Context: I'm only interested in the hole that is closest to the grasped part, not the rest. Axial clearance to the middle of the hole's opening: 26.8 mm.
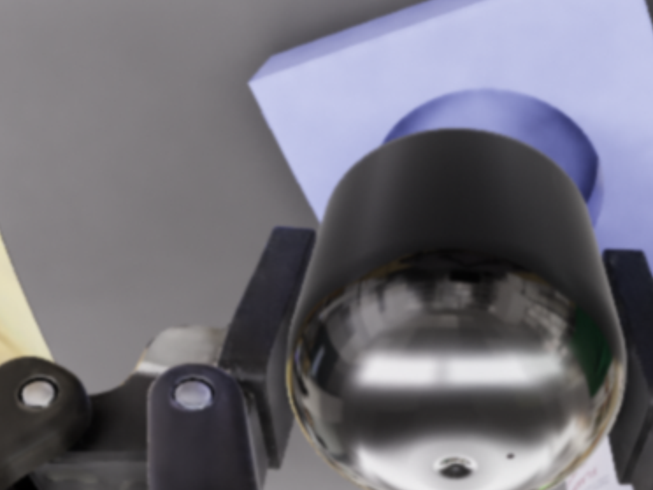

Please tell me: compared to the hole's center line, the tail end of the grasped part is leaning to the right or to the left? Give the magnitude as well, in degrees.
right, 3 deg
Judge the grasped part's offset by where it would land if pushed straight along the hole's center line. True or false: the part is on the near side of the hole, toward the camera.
True
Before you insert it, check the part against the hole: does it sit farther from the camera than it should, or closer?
Closer
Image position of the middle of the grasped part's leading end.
(456, 247)
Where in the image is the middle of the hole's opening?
(486, 195)
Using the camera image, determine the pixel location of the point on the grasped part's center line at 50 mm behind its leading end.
(455, 453)
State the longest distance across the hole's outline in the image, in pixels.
233 px
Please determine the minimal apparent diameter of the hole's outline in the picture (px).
196 px
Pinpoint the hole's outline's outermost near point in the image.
(496, 88)
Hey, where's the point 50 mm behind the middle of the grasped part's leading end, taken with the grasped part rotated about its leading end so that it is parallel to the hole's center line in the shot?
(433, 453)
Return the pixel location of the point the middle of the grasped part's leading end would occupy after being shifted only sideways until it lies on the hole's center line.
(483, 266)
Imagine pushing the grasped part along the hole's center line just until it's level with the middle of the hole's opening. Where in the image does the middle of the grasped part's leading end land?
(464, 178)
